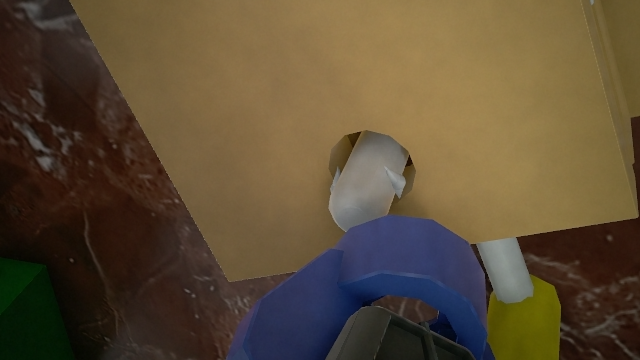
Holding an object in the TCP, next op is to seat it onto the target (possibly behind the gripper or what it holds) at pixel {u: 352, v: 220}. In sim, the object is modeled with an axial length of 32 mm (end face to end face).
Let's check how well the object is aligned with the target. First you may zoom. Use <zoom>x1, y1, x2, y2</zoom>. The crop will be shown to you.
<zoom>330, 50, 640, 360</zoom>
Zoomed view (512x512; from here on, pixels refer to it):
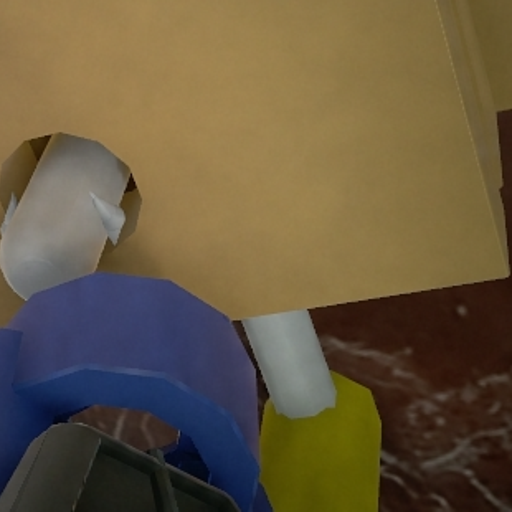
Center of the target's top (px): (37, 282)
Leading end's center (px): (121, 377)
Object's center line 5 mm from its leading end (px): (117, 417)
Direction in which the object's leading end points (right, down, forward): [0.15, -0.52, 0.84]
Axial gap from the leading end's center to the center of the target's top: 11 mm
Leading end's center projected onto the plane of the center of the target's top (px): (145, 296)
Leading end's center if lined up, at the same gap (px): (4, 359)

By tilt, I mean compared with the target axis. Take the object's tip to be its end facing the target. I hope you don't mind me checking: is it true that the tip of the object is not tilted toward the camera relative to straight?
Yes

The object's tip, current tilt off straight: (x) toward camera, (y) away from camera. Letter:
y

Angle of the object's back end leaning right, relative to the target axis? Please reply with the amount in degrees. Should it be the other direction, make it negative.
7

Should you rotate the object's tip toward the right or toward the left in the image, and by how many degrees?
Toward the right, 7°

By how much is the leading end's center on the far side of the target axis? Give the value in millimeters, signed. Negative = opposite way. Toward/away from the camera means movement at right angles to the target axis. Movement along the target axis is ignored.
-3

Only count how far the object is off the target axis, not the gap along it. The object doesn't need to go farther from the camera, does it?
Yes, it does.
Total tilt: 8°
